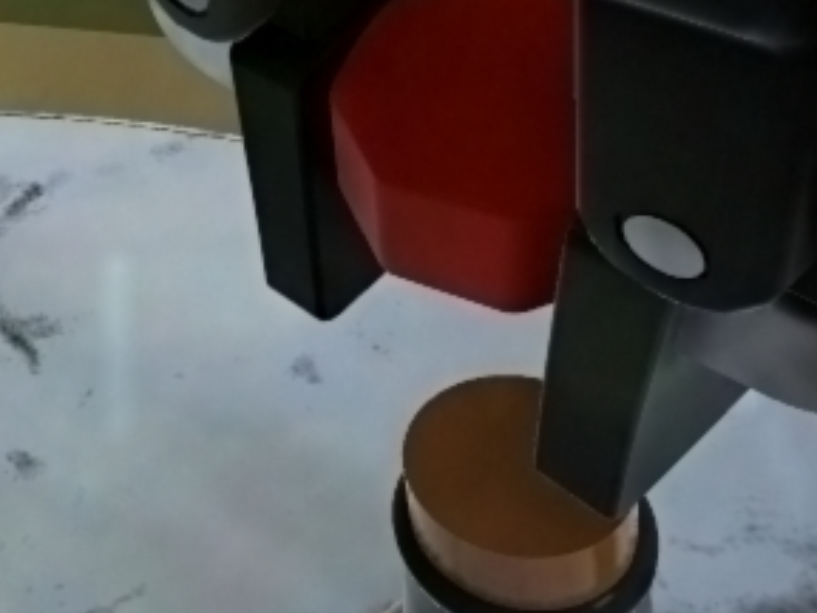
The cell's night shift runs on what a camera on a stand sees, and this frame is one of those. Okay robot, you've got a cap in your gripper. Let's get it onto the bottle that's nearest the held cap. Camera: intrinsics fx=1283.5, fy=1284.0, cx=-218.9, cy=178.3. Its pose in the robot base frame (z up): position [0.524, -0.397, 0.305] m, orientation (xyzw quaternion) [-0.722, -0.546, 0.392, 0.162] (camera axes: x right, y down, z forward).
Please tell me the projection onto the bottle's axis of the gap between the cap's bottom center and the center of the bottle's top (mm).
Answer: 37 mm
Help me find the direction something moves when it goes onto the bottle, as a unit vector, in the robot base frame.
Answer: [0.00, 0.00, -1.00]
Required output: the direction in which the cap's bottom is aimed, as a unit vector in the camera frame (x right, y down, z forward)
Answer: [0.41, 0.55, 0.72]
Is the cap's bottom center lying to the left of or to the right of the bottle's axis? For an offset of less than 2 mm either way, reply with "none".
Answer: none
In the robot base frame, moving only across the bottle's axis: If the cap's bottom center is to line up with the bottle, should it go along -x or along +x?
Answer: +x
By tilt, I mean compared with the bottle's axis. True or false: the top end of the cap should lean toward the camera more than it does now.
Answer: False
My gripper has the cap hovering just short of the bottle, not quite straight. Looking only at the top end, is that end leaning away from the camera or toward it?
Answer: Toward the camera.
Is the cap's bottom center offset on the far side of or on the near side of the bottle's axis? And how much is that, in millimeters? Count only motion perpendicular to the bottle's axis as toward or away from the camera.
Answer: far side, 4 mm
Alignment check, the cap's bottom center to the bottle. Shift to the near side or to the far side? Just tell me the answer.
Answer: near side
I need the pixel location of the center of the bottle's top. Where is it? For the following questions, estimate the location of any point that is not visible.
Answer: (515, 461)
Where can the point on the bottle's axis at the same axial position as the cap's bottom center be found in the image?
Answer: (504, 219)
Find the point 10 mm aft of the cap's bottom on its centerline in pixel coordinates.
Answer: (504, 105)
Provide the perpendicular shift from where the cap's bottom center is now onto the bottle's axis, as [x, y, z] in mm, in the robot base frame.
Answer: [3.8, -2.0, 0.0]
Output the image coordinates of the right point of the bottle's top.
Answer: (641, 469)
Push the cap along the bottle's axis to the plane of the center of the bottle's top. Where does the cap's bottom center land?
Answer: (515, 423)
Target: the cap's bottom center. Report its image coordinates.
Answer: (505, 179)
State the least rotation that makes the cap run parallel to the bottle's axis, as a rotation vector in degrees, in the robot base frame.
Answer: [-2, -8, 0]
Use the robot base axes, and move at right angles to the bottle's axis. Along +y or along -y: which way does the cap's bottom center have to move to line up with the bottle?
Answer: -y
